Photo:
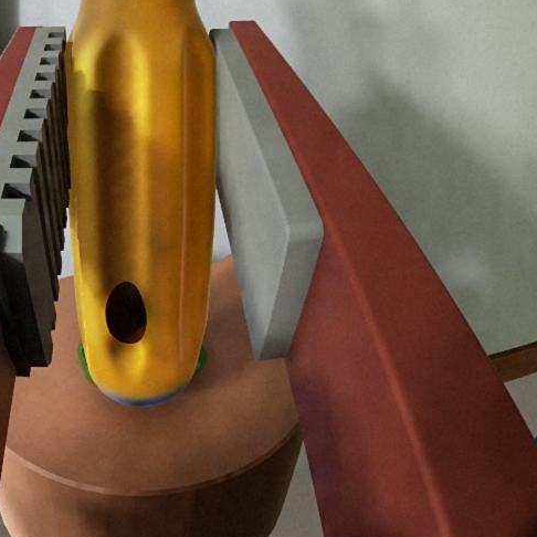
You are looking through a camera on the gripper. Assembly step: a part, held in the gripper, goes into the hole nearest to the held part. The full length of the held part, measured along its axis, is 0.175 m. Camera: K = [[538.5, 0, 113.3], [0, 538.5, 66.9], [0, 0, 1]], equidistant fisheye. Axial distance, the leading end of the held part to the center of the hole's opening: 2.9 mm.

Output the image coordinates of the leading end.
(142, 387)
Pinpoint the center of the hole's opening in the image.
(141, 352)
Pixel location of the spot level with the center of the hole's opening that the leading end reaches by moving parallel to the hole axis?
(142, 399)
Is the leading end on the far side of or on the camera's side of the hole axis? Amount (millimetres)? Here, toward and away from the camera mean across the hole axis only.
Camera's side, 12 mm
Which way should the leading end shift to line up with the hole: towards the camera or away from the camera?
Away
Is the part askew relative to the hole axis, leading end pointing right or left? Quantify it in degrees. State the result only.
0°
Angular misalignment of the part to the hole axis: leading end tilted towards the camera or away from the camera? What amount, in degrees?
Towards, 7°
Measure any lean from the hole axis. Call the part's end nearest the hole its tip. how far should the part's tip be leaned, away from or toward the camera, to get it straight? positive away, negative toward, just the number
+7°
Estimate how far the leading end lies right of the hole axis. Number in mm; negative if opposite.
0
